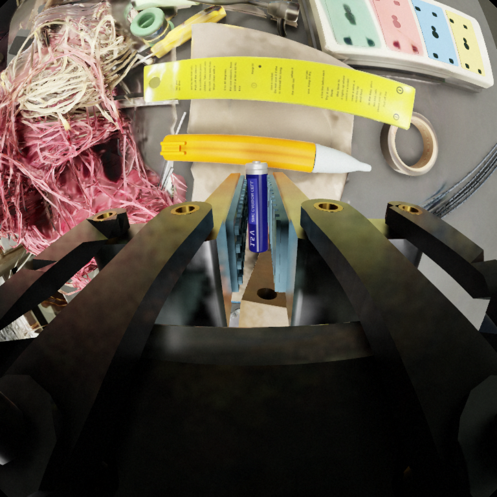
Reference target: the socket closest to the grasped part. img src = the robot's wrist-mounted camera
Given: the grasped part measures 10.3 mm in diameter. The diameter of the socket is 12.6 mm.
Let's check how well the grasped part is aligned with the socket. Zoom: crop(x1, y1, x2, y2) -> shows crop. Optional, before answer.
crop(170, 160, 380, 370)
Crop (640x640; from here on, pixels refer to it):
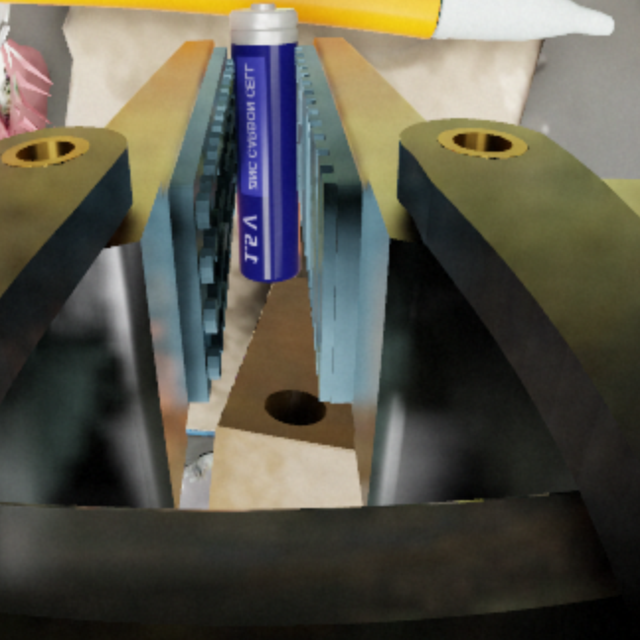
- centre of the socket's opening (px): (295, 407)
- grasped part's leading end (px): (270, 271)
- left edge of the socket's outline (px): (264, 403)
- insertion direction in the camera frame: [-0.09, 0.91, 0.40]
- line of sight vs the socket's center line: 56°
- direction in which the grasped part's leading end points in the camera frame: [0.04, 0.92, 0.40]
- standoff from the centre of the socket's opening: 3.22 cm
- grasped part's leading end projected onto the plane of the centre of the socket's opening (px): (252, 426)
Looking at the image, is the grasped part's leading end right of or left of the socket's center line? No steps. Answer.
left
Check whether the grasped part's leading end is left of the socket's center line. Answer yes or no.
yes
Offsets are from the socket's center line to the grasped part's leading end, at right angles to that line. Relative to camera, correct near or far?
Far
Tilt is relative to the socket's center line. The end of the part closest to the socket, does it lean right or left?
It leans right.
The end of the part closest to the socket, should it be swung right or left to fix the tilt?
It should be swung left.
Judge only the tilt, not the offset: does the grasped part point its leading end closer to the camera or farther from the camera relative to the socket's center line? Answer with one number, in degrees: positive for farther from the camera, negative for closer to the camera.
1
